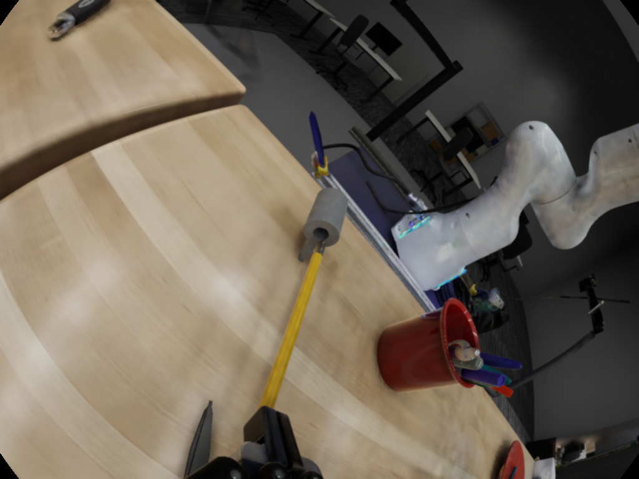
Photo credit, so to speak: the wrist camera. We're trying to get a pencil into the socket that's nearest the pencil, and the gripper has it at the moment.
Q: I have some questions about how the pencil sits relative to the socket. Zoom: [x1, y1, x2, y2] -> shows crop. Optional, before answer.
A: [260, 200, 360, 300]
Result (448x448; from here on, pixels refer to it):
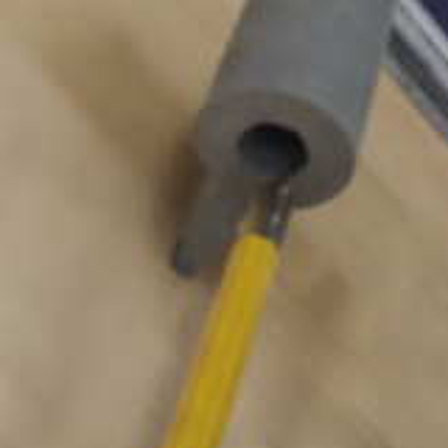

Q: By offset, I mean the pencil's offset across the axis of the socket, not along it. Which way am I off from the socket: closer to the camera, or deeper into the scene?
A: Deeper into the scene.

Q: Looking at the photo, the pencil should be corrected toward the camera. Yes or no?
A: Yes

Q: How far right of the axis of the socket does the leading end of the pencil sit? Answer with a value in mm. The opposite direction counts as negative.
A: 2.7

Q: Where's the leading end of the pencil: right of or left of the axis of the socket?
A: Right
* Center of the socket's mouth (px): (273, 151)
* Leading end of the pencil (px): (277, 189)
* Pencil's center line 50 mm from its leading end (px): (200, 420)
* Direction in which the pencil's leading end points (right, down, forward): [0.23, -0.67, 0.71]
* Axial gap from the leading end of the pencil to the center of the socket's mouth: 6.4 mm
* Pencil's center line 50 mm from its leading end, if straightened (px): (202, 425)
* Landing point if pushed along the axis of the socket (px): (285, 164)
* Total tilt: 1.3°
